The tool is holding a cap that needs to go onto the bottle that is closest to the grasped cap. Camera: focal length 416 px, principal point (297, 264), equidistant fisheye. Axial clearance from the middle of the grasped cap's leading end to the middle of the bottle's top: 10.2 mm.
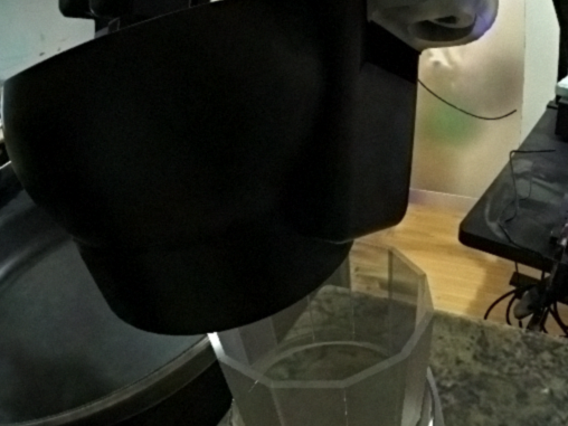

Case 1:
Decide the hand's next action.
Tilt the cap's top 3.0° right, pivoting on its lower end. Shift the cap 14.0 mm right and 8.5 mm closer to the camera. Then push it straight on.
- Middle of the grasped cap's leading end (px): (224, 239)
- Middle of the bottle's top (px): (316, 296)
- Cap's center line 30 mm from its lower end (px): (173, 77)
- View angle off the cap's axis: 59.6°
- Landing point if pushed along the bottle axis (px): (236, 284)
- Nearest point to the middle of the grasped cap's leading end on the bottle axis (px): (310, 248)
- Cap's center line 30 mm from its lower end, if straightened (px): (184, 74)
